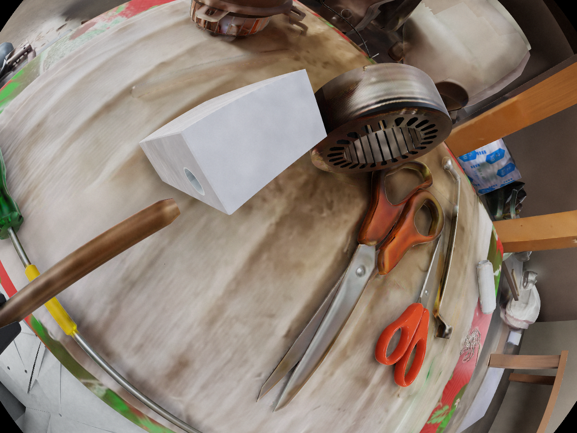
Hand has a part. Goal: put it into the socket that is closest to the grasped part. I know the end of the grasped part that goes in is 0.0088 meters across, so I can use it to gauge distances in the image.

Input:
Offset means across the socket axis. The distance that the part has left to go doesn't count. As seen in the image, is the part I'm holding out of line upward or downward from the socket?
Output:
downward

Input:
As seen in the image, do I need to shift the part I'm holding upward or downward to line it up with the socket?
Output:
upward

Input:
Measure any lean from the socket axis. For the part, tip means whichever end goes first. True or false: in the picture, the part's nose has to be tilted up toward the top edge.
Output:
True

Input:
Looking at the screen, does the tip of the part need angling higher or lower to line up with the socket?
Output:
Higher

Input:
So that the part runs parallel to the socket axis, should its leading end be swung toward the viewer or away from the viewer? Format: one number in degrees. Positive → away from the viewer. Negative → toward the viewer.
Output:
-1

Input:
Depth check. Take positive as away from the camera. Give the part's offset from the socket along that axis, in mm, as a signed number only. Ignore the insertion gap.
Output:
+3.2
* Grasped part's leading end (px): [176, 205]
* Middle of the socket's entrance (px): [193, 181]
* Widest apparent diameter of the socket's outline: 31 px
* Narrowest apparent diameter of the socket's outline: 7 px
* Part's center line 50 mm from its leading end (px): [59, 277]
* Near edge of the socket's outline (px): [196, 179]
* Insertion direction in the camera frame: [0.65, -0.63, 0.42]
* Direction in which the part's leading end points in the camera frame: [0.74, -0.47, 0.49]
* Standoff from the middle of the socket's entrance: 9.3 mm
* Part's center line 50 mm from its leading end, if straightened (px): [76, 300]
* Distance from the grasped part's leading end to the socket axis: 4.2 mm
